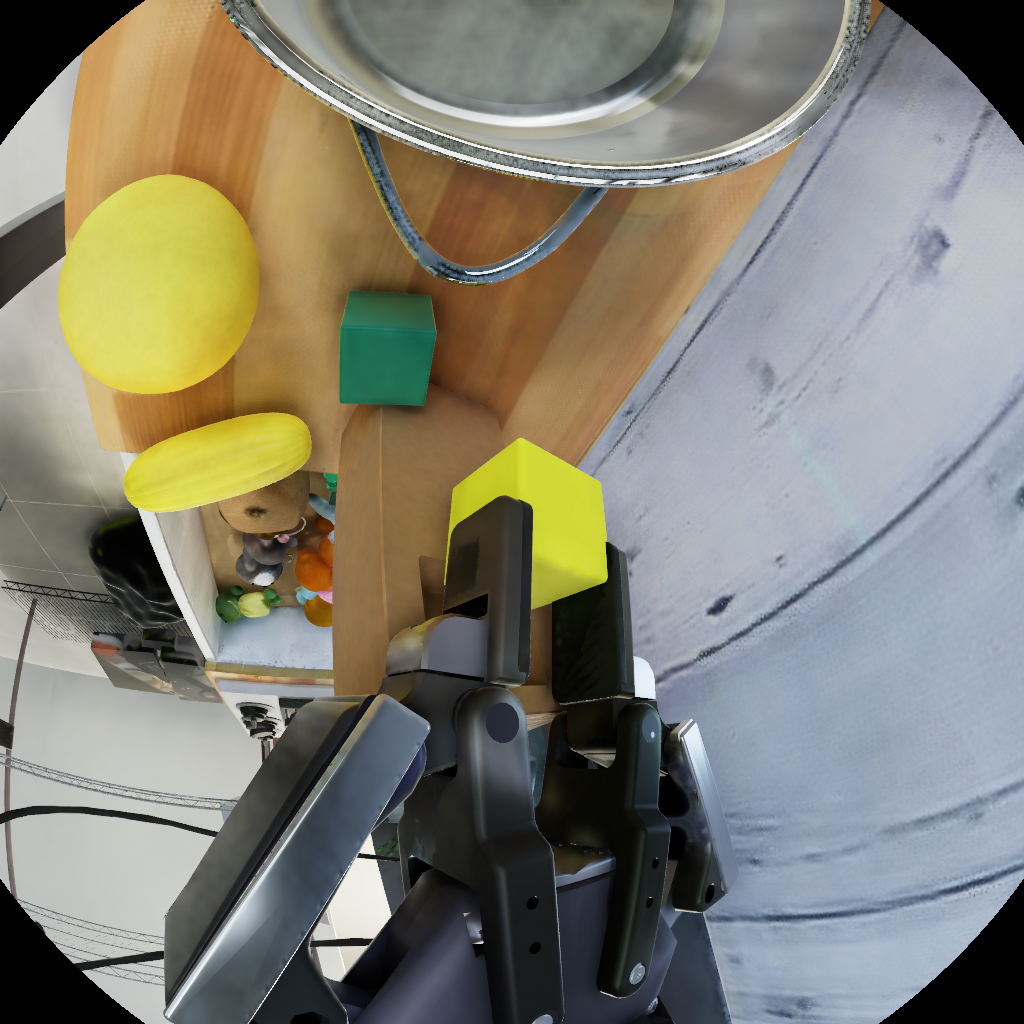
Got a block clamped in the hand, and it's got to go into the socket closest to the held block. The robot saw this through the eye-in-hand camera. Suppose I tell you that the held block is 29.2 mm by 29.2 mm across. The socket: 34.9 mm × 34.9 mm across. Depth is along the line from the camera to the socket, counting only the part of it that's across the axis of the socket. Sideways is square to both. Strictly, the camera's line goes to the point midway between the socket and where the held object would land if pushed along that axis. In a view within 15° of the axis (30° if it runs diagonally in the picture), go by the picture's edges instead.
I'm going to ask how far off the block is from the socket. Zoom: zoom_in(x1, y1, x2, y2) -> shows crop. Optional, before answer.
zoom_in(360, 440, 700, 780)
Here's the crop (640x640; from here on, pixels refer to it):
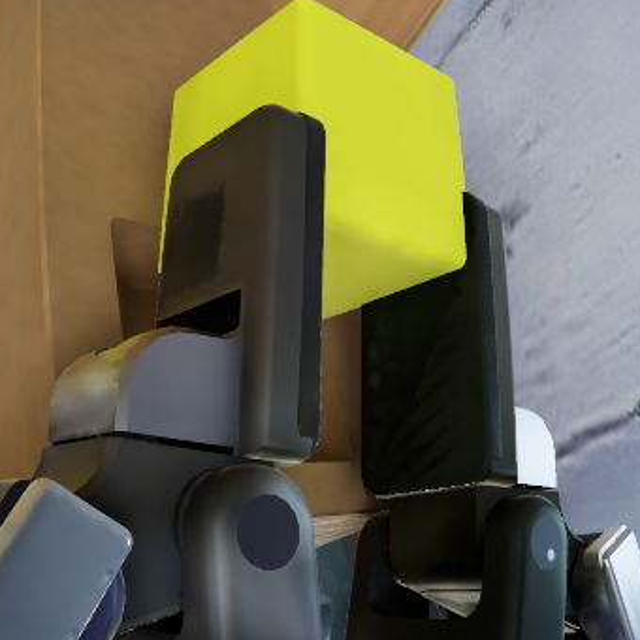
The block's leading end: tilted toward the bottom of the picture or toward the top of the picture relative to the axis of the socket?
Up
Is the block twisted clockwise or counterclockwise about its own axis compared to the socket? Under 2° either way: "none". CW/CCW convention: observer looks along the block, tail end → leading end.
Clockwise
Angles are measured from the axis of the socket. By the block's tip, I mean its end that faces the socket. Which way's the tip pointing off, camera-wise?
Away from the camera.
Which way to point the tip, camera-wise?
Toward the camera.
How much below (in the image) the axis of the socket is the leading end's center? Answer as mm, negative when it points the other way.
-13.5
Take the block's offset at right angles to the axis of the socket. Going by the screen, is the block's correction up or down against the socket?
The correction is down on the screen.
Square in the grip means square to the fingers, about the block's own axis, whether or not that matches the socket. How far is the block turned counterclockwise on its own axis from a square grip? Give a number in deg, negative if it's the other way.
1
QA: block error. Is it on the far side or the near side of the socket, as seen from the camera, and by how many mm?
Far side, 13.8 mm
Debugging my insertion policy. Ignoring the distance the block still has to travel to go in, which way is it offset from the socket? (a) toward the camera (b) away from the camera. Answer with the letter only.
b
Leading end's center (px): (247, 207)
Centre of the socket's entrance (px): (233, 343)
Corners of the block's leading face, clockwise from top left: (172, 88), (321, 152), (322, 322), (154, 276)
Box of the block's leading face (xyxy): [154, 88, 322, 322]
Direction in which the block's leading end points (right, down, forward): [-0.64, 0.38, 0.67]
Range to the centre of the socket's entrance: 11.4 cm
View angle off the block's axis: 43°
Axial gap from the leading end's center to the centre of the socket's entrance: 6.6 mm
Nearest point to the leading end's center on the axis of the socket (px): (260, 323)
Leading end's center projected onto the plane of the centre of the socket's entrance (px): (223, 230)
